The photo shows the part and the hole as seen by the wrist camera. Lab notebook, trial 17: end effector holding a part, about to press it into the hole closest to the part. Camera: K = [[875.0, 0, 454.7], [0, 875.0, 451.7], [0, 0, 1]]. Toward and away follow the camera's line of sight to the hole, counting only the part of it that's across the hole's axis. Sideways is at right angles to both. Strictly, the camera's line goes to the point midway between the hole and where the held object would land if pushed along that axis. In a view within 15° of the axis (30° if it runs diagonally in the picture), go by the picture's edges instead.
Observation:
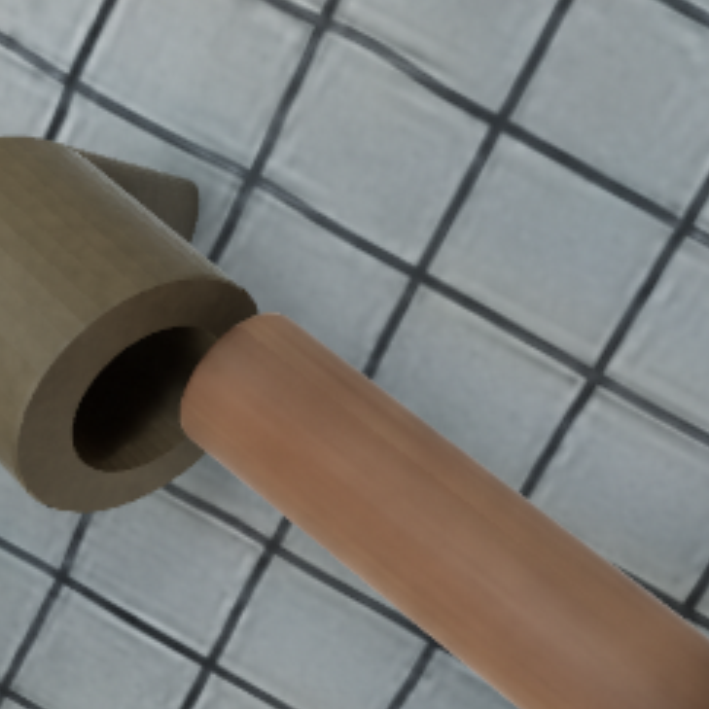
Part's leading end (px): (232, 371)
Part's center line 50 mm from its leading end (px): (462, 553)
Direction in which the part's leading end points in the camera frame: [-0.78, -0.60, 0.19]
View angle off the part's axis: 64.6 degrees
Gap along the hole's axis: 4.4 mm
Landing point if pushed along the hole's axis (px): (216, 357)

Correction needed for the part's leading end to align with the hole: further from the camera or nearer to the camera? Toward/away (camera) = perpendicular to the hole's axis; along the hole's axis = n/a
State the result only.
Nearer

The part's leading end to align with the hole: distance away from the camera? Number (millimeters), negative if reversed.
-4.0

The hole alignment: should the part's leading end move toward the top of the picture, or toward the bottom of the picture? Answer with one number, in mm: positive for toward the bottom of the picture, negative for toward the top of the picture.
12.5

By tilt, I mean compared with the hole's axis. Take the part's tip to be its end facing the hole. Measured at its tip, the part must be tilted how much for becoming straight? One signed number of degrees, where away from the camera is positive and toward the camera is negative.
+7.6°

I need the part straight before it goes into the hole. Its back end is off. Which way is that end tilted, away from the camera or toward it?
Away from the camera.
